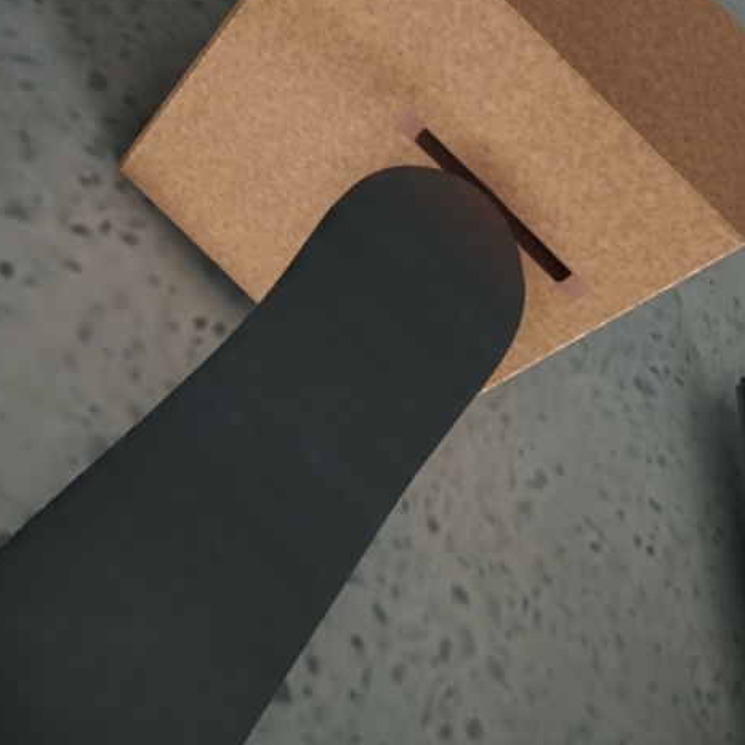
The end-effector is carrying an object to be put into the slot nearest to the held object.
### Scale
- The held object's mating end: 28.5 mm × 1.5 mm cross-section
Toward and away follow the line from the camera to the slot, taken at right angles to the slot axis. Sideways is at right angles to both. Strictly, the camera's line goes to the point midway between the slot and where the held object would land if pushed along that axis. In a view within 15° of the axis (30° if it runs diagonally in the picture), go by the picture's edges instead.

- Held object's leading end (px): (485, 198)
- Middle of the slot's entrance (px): (492, 205)
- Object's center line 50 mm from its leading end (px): (286, 455)
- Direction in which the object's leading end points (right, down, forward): [0.54, -0.56, 0.63]
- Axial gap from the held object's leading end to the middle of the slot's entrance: 9.1 mm
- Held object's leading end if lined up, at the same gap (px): (468, 240)
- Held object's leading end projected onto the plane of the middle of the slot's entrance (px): (509, 164)
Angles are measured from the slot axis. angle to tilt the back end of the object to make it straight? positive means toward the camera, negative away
+3°
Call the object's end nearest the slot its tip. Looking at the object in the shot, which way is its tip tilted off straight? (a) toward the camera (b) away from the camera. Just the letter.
a
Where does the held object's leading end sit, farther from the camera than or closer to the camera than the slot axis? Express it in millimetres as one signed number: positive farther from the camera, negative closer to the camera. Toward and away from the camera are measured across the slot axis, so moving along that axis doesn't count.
-7.9
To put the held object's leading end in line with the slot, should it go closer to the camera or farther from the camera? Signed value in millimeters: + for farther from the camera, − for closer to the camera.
7.9
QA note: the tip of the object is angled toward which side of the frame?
Right
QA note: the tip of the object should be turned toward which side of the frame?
Left
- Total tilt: 3 degrees
